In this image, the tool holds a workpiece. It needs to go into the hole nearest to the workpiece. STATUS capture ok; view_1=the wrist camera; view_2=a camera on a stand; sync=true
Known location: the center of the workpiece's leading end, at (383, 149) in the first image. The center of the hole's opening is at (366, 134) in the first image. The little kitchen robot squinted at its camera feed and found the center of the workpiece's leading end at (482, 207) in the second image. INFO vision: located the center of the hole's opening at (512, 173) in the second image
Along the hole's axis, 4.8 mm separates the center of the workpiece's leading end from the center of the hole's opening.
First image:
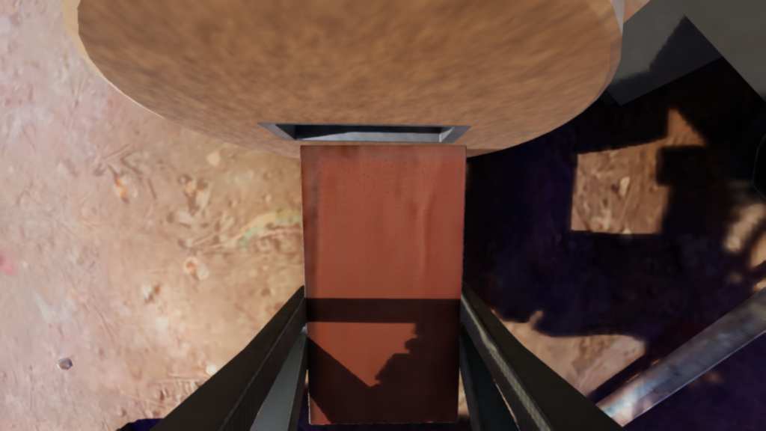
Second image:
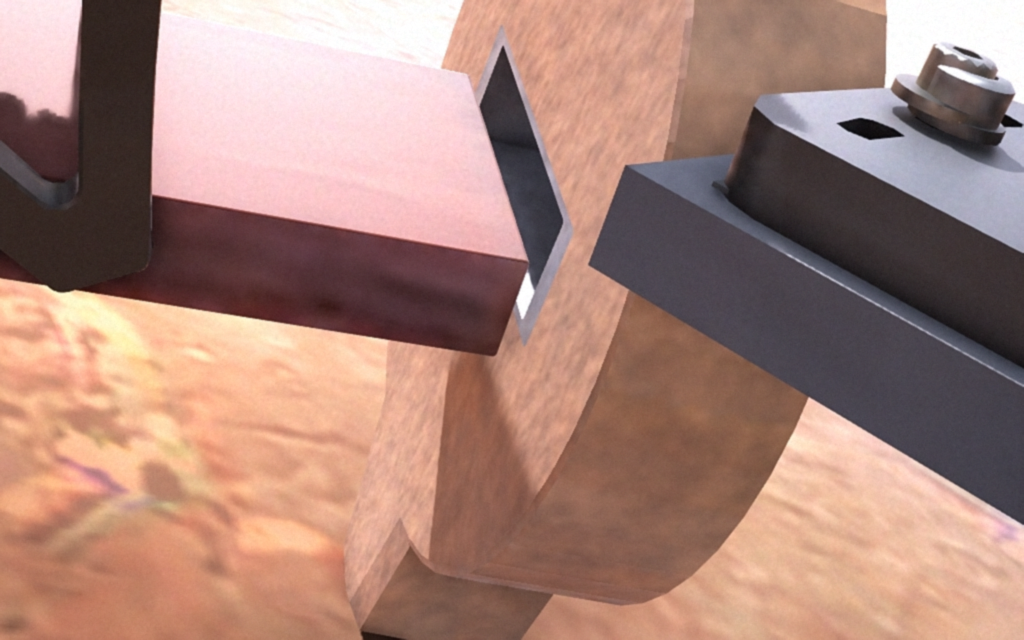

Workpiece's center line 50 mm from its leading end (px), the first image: (383, 269)
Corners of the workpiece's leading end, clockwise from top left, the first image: (298, 144), (467, 144), (452, 153), (313, 153)
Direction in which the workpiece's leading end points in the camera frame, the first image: [0.00, -1.00, -0.10]
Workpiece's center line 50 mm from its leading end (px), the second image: (182, 152)
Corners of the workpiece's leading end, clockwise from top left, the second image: (470, 73), (531, 263), (496, 359), (442, 160)
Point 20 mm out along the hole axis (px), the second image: (399, 145)
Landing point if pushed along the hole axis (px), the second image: (509, 213)
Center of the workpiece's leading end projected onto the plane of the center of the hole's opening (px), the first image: (383, 137)

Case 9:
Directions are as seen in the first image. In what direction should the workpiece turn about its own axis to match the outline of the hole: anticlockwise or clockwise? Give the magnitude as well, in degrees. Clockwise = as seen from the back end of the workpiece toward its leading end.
Anticlockwise, 1°

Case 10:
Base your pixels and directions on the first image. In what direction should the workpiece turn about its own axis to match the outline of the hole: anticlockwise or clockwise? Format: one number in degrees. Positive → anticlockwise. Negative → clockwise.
1

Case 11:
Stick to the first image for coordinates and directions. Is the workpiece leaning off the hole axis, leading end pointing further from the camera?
No

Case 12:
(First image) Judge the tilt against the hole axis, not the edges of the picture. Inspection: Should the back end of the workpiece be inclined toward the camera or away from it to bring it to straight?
The back end should be inclined 3° toward the camera.

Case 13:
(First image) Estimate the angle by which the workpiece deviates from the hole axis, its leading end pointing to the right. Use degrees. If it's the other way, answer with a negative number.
-1

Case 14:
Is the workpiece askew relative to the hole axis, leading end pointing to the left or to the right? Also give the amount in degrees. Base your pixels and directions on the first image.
Left, 1°

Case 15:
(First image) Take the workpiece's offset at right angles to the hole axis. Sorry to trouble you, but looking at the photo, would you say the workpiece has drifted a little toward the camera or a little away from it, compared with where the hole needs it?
away

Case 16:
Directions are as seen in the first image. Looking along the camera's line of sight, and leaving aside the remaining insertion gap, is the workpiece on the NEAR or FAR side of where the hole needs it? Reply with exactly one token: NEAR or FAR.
FAR
